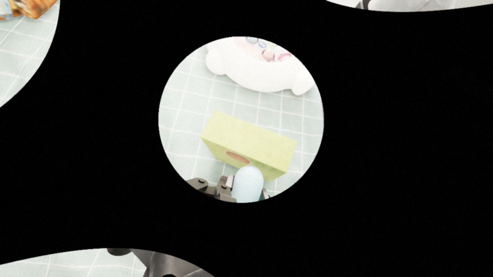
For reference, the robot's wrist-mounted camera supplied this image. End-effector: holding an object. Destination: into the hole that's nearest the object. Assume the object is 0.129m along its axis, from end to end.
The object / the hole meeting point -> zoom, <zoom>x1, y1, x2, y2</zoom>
<zoom>190, 120, 310, 240</zoom>
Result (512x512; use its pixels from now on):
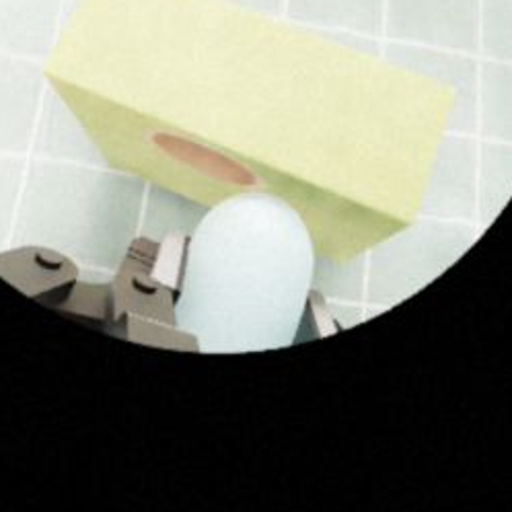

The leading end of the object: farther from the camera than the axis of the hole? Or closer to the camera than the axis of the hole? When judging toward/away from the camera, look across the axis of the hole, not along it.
Closer

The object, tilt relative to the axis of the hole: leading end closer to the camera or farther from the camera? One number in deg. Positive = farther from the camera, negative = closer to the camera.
4

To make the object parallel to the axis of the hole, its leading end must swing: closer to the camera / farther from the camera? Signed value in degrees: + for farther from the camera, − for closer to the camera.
-4
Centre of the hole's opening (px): (204, 160)
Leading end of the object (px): (272, 197)
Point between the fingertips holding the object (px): (228, 303)
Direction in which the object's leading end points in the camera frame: [0.34, -0.85, 0.40]
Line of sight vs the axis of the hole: 78°
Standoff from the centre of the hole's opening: 0.0041 m
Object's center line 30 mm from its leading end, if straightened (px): (226, 310)
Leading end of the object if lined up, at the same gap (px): (198, 173)
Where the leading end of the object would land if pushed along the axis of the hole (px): (278, 182)
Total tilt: 4°
